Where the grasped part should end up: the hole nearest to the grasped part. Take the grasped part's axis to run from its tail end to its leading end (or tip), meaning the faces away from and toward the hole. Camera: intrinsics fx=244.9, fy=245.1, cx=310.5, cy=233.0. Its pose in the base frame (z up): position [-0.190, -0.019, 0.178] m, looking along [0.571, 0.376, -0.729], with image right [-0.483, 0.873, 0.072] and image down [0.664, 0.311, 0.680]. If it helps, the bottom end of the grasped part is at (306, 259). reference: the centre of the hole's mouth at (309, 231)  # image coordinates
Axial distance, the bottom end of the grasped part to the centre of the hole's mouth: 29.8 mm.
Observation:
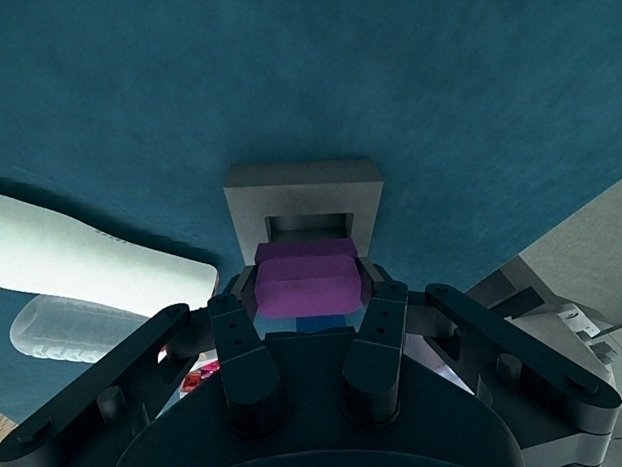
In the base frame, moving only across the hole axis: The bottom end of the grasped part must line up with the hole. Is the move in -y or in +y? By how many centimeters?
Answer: +y, 0.41 cm
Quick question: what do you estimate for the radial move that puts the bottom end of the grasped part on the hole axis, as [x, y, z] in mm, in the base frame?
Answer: [-1.7, 4.1, 0.0]
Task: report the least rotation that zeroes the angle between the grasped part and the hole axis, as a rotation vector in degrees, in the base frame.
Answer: [-7, 12, 0]
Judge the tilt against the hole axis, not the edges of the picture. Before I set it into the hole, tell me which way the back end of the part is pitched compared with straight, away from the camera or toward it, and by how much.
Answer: Toward the camera by 14°
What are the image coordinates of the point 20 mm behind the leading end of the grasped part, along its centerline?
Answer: (307, 277)
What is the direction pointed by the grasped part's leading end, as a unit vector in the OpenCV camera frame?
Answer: [-0.06, -0.48, 0.87]
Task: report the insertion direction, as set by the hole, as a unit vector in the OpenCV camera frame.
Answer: [-0.07, -0.68, 0.73]
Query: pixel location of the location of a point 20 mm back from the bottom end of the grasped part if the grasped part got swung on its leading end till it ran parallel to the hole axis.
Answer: (308, 283)
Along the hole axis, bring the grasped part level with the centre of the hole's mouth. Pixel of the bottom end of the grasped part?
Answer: (304, 231)
